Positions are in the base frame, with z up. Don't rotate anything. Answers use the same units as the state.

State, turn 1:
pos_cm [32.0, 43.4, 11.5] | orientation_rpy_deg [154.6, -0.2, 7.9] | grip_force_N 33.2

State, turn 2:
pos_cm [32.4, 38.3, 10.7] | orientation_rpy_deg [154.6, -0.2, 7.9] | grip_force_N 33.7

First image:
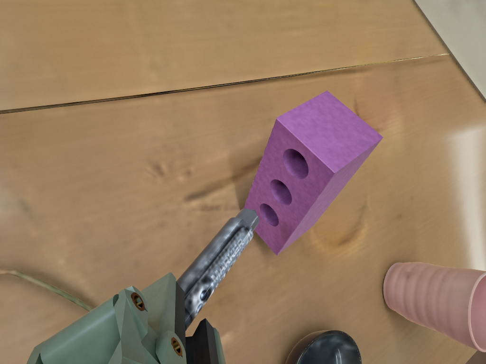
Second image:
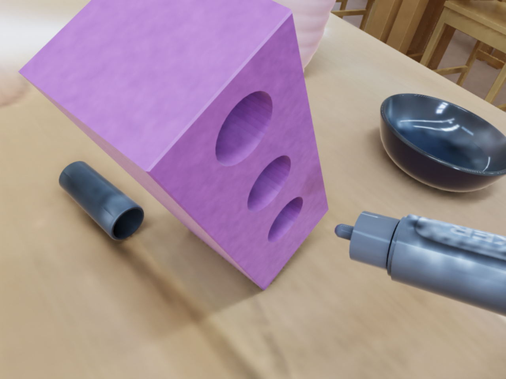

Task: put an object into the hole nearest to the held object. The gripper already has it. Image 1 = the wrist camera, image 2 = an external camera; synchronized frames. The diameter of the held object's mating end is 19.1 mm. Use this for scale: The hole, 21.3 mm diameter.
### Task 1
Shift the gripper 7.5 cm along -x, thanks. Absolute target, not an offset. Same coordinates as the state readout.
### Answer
[24.9, 38.3, 10.7]
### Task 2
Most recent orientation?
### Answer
[154.6, -0.2, 7.9]
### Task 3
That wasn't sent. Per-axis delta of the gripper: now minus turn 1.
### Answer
[0.4, -5.1, -0.8]
